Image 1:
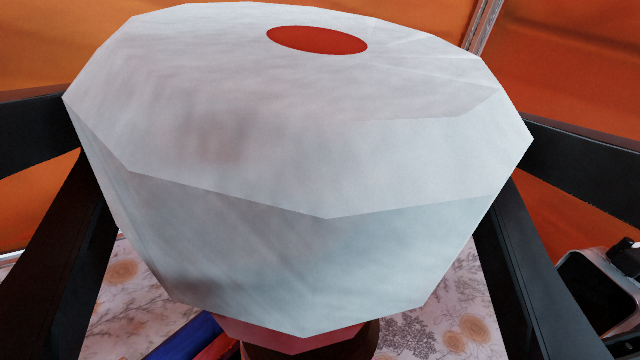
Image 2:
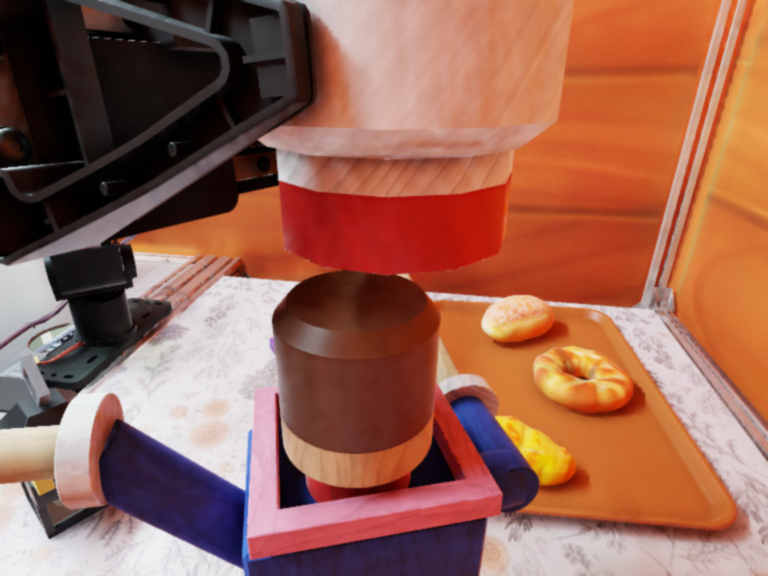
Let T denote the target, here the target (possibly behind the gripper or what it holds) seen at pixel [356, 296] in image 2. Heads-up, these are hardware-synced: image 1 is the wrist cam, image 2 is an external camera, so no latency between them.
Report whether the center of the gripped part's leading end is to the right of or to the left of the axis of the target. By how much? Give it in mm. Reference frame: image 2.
9.5 mm right

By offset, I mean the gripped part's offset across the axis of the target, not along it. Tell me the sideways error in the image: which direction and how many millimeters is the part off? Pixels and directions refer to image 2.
Right, 9.5 mm

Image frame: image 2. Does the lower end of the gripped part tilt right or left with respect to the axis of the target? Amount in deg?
1° right

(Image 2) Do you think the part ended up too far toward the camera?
No

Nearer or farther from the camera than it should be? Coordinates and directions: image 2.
farther

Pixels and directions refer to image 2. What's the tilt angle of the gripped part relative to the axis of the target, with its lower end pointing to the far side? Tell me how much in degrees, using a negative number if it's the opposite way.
-1
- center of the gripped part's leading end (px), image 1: (294, 251)
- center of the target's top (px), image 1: (312, 303)
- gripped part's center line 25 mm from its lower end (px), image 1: (301, 188)
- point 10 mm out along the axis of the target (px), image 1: (316, 285)
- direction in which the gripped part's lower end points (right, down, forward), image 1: [-0.12, 0.78, 0.62]
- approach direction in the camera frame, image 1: [-0.13, 0.79, 0.60]
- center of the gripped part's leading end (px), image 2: (392, 233)
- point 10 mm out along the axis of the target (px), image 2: (356, 262)
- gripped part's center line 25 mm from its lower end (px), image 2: (393, 134)
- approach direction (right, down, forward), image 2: [-0.02, 0.91, 0.42]
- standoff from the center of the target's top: 17.3 mm
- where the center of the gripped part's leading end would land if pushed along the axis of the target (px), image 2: (391, 293)
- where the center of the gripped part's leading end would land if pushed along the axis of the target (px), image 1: (290, 285)

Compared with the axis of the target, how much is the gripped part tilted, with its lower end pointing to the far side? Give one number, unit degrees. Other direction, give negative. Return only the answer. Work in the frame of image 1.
1

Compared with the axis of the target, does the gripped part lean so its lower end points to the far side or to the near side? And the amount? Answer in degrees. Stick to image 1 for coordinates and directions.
1° to the far side
